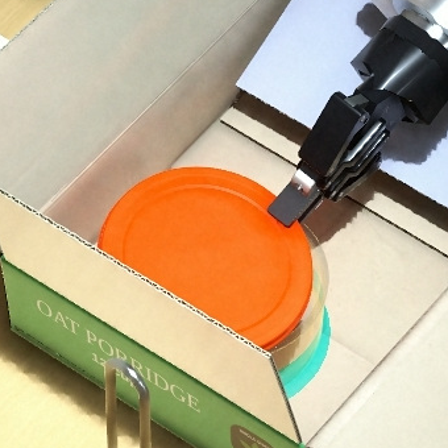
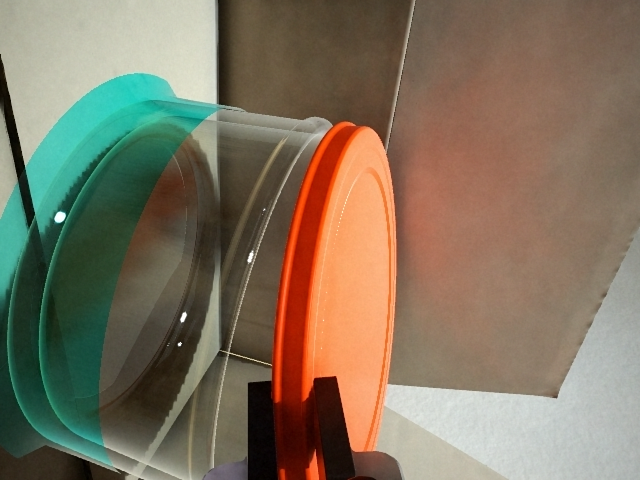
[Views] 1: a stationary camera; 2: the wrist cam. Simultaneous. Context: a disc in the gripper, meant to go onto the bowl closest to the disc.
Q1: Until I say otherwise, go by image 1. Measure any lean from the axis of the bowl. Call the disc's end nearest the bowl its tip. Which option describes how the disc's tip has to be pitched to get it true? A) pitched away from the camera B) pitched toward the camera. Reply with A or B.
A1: B
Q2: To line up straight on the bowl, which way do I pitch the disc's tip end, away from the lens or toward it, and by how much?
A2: Toward the lens, 7°
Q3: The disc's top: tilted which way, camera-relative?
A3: Toward the camera.
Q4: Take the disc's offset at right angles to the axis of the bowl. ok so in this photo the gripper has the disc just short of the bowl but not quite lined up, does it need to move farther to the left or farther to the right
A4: farther to the right
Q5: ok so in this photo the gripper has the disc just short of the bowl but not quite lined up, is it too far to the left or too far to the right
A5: too far to the left
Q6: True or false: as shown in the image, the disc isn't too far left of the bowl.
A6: False
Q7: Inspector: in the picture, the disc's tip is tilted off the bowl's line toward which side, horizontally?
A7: Left
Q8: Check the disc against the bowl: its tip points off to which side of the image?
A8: Left
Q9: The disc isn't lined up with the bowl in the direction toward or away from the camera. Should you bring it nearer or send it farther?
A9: Farther
